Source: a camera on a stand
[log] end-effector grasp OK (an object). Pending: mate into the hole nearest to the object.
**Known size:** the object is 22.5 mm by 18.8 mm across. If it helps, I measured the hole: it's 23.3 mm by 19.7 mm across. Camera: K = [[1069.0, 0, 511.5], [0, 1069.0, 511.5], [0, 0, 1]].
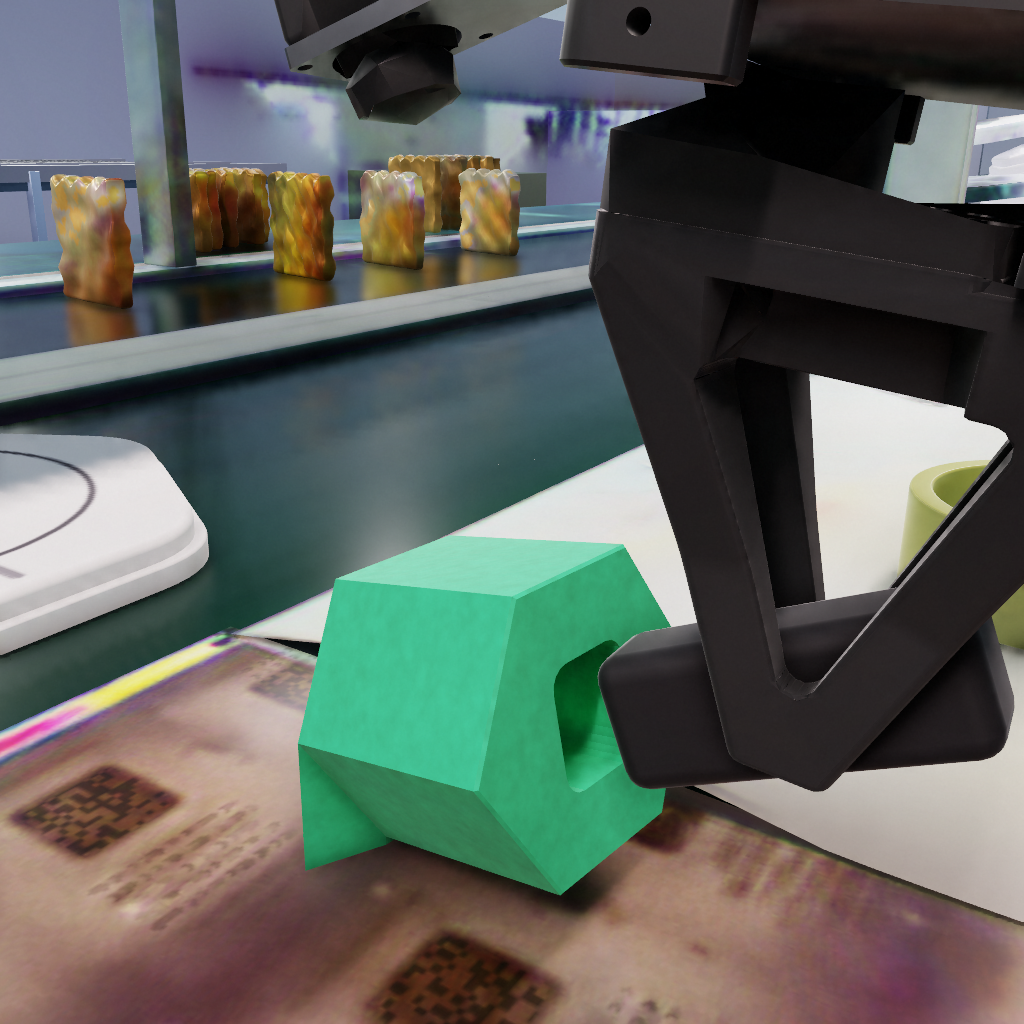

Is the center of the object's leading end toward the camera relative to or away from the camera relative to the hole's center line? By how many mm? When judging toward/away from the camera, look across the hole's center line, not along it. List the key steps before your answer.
Leading end at (627, 711), hole at (595, 714)
Gap along the axis ≈ 10.3 mm
Pushed straight in, it lands at (578, 702)
Its miss has a component of 18.8 px toward the camera
Scale that way ≈ 3.5 px/mm
Offset = 18.8 / 3.5 = 5.4 mm
Answer: 5.4 mm toward
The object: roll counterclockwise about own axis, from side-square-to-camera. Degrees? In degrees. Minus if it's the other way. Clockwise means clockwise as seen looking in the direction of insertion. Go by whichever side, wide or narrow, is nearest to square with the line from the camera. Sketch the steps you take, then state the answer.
Across its leading end, its midline runs from (608, 652) to (645, 768)
Square to the camera, that would run from (618, 648) to (636, 774)
So it's rolled about 19° counterclockwise
Answer: 19
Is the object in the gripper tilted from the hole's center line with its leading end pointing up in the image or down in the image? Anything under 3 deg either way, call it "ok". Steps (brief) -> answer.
Leading end at (627, 711)
50 mm back along its center line: (940, 669)
If it were straight, that would be at (931, 765)
The difference has a component of 98.0 px up in the image
At about 7.36 px/mm, that's 98.0 / 7.36 = 13.3 mm
Its rear end leans asin(13.3 / 50) = 15° that way, so its leading end points down in the image
Answer: Down
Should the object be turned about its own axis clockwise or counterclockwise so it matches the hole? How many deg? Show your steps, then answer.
Across its leading end, its midline runs from (608, 652) to (645, 768)
Matched to the hole, that would run from (608, 652) to (645, 768)
So it's rolled about 0°
Answer: 0 deg
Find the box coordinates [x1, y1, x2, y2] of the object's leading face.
[587, 635, 663, 791]
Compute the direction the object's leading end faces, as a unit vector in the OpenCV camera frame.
[-0.82, 0.21, 0.53]
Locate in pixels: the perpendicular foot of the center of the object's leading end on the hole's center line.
(643, 723)
